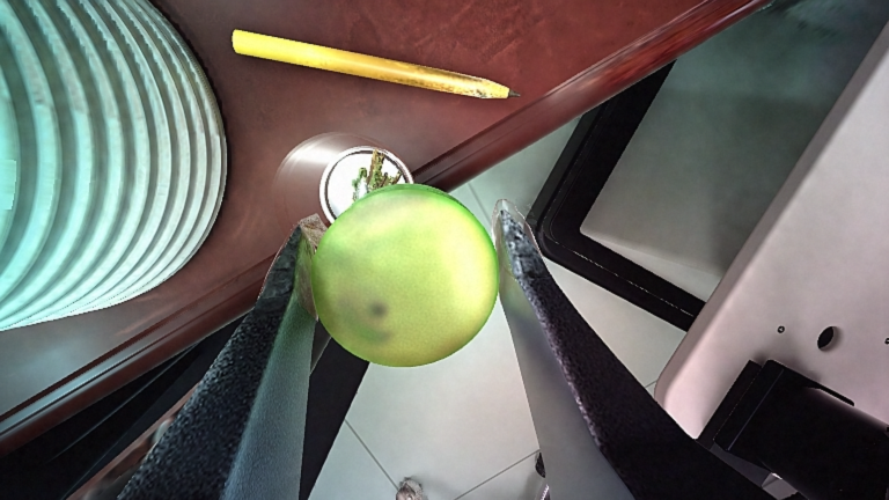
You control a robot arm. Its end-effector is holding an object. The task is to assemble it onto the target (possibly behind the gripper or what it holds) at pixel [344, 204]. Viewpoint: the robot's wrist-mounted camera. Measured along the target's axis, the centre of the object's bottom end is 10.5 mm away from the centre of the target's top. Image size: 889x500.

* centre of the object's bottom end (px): (408, 265)
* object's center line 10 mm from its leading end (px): (409, 275)
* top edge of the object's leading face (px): (406, 182)
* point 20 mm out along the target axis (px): (333, 210)
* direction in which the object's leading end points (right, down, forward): [-0.12, -0.26, 0.96]
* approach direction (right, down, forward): [-0.12, -0.20, 0.97]
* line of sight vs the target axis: 10 degrees
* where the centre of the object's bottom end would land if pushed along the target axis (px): (407, 257)
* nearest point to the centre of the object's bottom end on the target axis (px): (338, 207)

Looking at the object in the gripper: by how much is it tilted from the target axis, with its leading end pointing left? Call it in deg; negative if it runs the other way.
0

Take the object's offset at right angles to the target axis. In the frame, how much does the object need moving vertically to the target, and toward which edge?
18 mm, toward the top edge

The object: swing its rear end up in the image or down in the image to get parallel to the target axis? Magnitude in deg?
4 degrees up

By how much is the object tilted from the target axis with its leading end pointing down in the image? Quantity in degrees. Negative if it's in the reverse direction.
-4
